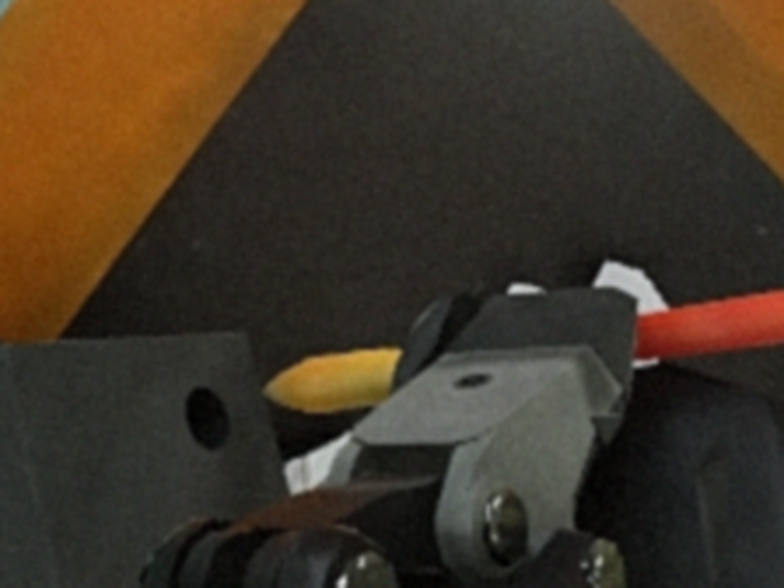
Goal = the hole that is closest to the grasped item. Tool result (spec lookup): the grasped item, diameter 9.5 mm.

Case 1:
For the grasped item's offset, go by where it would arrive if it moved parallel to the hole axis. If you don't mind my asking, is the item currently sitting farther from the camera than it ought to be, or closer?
farther

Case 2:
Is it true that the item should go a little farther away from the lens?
No

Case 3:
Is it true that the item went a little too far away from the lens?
Yes

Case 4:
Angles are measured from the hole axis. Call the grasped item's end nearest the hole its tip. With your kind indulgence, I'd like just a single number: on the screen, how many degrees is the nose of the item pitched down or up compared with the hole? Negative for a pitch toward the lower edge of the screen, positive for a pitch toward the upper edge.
+9.9°

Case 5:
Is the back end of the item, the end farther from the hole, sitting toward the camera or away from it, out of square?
Toward the camera
